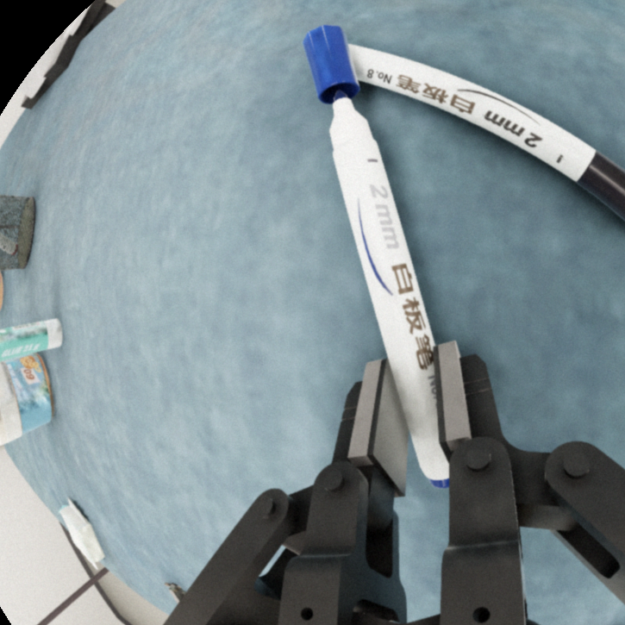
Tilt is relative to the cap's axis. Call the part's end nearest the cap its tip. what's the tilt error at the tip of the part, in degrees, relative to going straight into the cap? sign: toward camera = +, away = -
-6°

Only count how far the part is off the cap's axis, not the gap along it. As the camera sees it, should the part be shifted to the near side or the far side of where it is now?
the far side

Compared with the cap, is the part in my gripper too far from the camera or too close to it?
It's too close to the camera.

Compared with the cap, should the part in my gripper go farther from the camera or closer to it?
It should go farther from the camera.
